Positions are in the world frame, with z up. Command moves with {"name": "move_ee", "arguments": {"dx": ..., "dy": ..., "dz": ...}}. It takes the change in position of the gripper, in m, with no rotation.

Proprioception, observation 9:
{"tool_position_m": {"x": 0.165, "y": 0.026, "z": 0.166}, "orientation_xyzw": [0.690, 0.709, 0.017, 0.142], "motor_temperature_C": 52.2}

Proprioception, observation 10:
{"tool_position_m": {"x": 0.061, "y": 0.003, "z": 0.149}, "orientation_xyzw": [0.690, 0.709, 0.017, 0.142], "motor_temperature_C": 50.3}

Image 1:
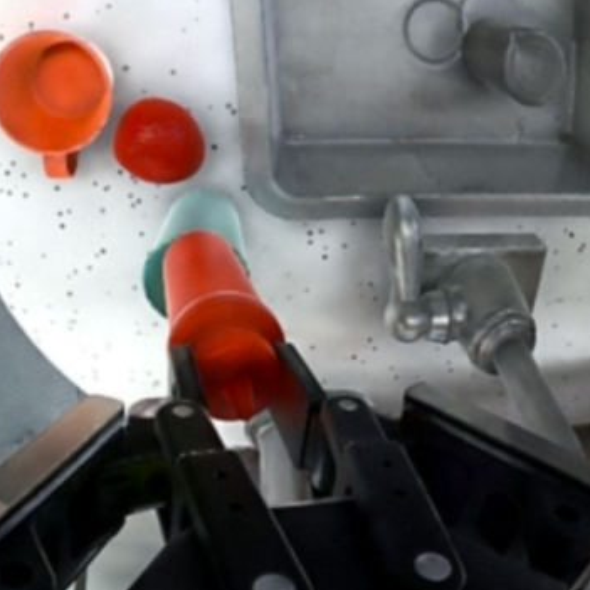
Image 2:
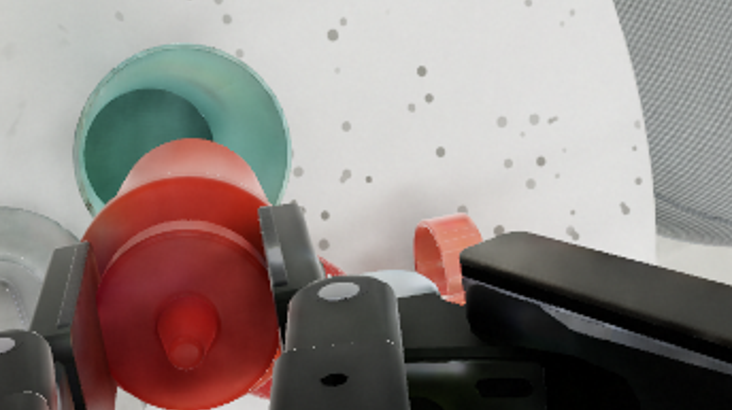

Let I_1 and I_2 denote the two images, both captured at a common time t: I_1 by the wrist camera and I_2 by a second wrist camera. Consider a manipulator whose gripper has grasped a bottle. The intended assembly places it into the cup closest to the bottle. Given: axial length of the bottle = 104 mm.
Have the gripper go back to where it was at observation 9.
{"name": "move_ee", "arguments": {"dx": 0.104, "dy": 0.023, "dz": 0.017}}
